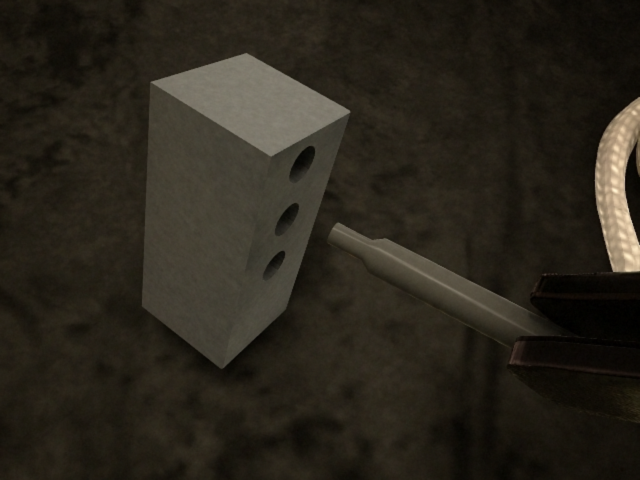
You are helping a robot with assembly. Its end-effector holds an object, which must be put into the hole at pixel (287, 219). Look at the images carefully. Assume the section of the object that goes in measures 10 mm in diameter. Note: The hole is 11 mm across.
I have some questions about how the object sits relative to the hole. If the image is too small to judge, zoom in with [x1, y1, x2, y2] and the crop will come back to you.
[200, 70, 460, 330]
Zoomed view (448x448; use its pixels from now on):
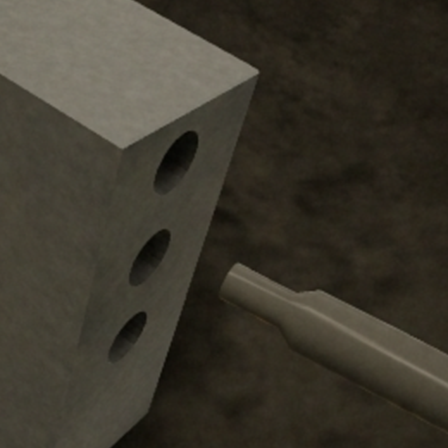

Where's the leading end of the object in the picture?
[228, 280]

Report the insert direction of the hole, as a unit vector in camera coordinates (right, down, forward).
[-0.81, -0.53, 0.27]

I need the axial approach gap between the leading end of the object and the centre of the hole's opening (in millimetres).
15.3

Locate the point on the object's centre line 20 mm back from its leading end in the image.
[346, 341]

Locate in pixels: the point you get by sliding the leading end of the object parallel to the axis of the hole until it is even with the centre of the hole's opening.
[149, 229]

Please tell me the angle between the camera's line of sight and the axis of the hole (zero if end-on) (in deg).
70

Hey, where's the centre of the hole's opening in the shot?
[149, 257]

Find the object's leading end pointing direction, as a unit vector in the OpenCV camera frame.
[-0.86, -0.45, 0.23]

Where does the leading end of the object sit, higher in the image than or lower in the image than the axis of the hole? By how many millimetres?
3.8 mm higher

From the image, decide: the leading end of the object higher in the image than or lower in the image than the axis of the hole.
higher

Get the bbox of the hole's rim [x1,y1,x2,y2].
[128, 228, 170, 286]

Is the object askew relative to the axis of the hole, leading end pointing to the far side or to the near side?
near side

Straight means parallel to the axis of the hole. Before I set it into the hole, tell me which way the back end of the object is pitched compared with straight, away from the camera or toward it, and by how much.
Away from the camera by 3°

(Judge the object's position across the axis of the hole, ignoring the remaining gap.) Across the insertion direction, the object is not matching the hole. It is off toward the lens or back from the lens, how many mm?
Toward the lens, 7.1 mm.

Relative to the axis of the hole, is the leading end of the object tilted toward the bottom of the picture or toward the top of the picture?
down

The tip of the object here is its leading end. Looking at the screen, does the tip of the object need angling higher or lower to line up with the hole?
Higher
